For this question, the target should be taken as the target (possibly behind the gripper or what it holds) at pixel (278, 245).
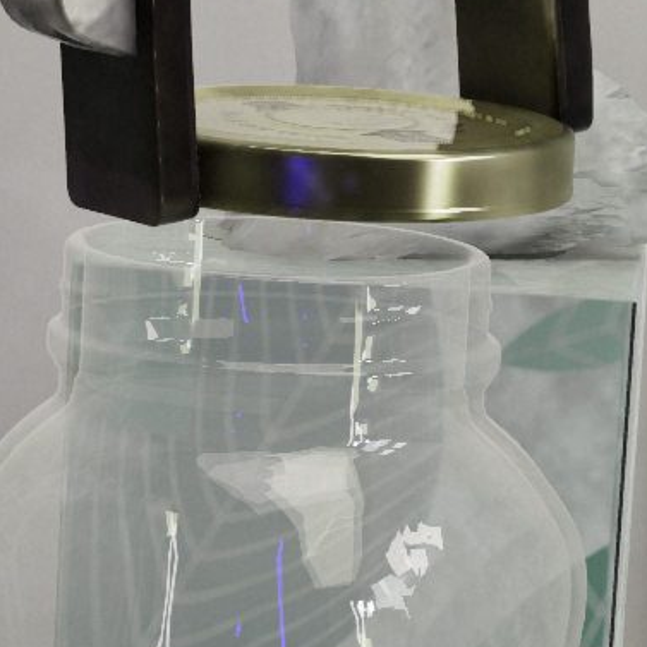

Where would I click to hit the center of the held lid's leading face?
(335, 183)

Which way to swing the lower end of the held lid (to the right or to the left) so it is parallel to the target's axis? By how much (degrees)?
0°

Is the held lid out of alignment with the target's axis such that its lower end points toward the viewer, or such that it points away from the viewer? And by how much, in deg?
1° away

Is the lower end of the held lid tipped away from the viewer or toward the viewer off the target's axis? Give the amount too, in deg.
1° away

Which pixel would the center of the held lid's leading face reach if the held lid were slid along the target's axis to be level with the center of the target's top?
(333, 232)

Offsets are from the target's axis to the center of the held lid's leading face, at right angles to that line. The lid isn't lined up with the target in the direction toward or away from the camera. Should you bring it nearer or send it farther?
Nearer

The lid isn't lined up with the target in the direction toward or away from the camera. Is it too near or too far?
Too far

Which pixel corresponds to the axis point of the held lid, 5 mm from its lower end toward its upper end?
(337, 147)

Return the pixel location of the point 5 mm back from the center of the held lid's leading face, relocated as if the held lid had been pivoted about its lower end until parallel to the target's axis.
(337, 147)

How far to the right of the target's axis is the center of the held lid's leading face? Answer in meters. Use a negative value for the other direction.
0.0074

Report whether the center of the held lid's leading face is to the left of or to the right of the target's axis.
right
